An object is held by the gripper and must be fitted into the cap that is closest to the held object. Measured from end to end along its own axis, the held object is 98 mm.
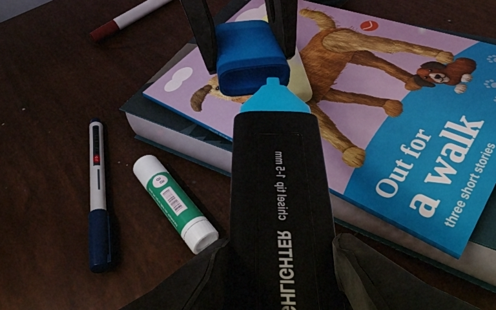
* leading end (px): (272, 78)
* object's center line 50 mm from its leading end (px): (278, 188)
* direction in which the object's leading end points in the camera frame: [0.01, -0.75, 0.66]
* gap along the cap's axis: 1 mm
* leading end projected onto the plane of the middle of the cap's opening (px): (272, 76)
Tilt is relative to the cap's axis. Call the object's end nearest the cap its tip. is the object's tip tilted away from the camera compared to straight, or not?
yes
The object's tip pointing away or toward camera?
away
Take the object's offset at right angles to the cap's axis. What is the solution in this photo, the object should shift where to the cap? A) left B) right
A
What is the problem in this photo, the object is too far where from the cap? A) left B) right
B
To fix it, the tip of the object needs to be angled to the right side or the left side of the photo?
It needs to be angled to the left side.
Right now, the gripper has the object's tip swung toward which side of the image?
Right
